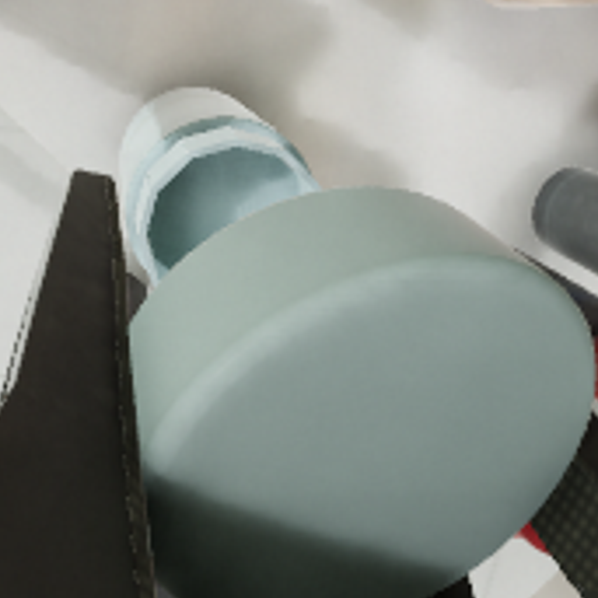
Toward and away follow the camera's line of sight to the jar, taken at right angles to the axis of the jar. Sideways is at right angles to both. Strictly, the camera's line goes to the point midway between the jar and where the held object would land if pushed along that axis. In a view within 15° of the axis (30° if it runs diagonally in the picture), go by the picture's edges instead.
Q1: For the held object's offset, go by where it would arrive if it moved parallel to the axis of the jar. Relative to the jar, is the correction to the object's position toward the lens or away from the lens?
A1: Away from the lens
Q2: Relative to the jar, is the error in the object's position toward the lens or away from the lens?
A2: Toward the lens
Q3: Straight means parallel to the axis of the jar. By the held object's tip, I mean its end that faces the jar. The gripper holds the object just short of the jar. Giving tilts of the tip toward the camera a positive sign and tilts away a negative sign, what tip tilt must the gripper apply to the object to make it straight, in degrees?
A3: -9°
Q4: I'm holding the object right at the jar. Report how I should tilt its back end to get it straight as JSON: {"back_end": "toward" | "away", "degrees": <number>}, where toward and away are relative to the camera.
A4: {"back_end": "toward", "degrees": 9}
